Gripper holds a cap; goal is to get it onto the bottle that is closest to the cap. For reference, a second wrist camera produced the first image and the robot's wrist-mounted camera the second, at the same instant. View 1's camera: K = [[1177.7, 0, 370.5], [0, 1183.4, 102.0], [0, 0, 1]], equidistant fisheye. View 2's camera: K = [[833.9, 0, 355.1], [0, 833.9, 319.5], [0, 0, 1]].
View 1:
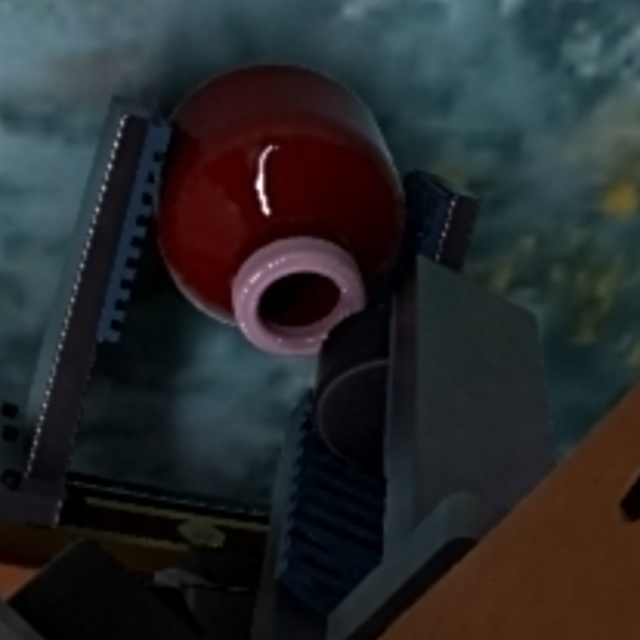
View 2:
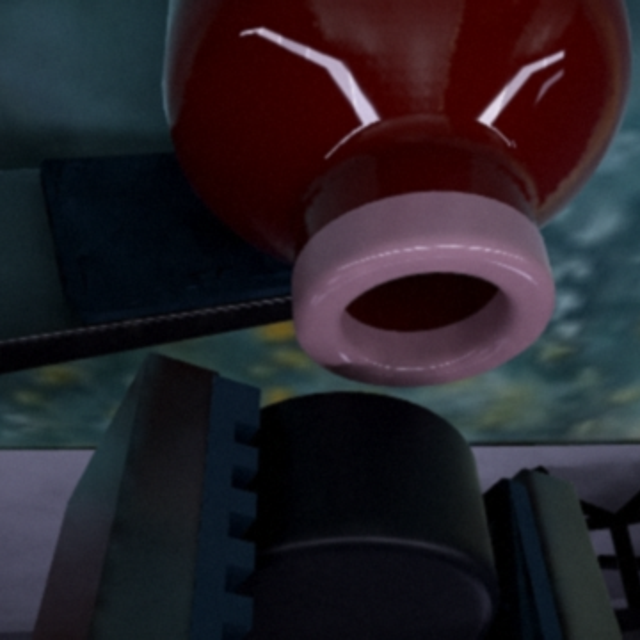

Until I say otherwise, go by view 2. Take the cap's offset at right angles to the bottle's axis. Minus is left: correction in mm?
8.8 mm

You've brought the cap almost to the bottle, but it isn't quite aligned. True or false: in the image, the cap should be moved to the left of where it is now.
False

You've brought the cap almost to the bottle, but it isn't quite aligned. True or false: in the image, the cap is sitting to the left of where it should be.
True

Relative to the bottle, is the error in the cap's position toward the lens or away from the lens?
Away from the lens

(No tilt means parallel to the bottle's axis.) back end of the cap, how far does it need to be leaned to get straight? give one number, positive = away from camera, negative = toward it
+16°

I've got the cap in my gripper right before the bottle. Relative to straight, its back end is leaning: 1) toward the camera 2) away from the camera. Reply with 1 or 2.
1
